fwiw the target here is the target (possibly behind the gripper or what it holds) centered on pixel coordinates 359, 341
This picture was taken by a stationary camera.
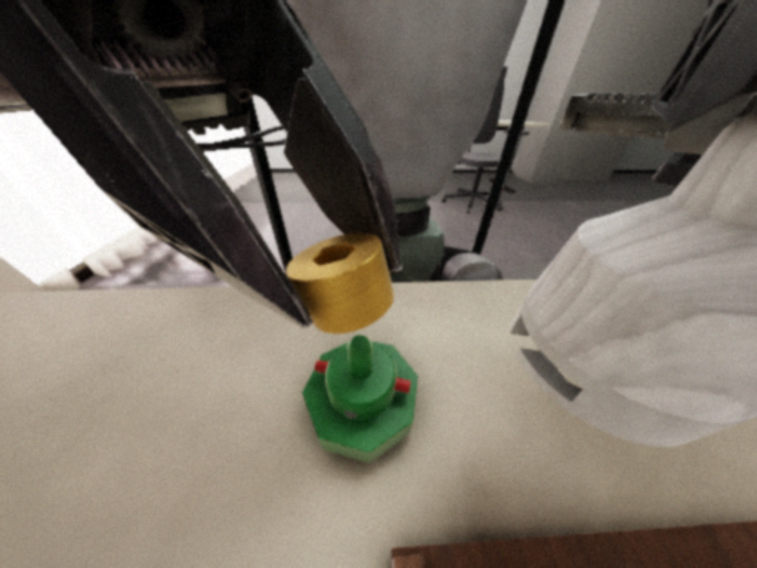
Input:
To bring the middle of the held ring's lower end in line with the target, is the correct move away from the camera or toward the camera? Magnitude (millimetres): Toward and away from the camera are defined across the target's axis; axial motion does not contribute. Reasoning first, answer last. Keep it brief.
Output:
Lower end at [352, 302], target at [359, 341]
Gap along the axis ≈ 16.5 mm
Pushed straight on, it lands at [355, 337]
Its miss has a component of 4.4 px away from the camera
Scale that way ≈ 2.33 px/mm
Offset = 4.4 / 2.33 = 1.9 mm
Answer: Toward, 1.9 mm

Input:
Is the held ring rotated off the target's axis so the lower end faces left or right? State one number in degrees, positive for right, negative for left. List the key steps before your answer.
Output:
Lower end at [352, 302]
10 mm back along its center line: [342, 275]
If it were straight, that would be at [350, 275]
The difference has a component of 8.5 px left
At about 3.61 px/mm, that's 8.5 / 3.61 = 2.4 mm
Its back end leans asin(2.4 / 10) = 14° that way, so its lower end points right
Answer: +14

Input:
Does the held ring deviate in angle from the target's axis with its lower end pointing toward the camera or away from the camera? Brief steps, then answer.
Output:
Lower end at [352, 302]
10 mm back along its center line: [342, 275]
If it were straight, that would be at [350, 275]
The difference has a component of 2.4 px away from the camera
At about 2.1 px/mm, that's 2.4 / 2.1 = 1.1 mm
Its back end leans asin(1.1 / 10) = 6° that way, so its lower end points toward the camera
Answer: Toward

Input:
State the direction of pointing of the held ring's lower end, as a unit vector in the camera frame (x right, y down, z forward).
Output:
[0.23, 0.81, 0.53]

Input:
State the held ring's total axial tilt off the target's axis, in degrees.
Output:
15 degrees
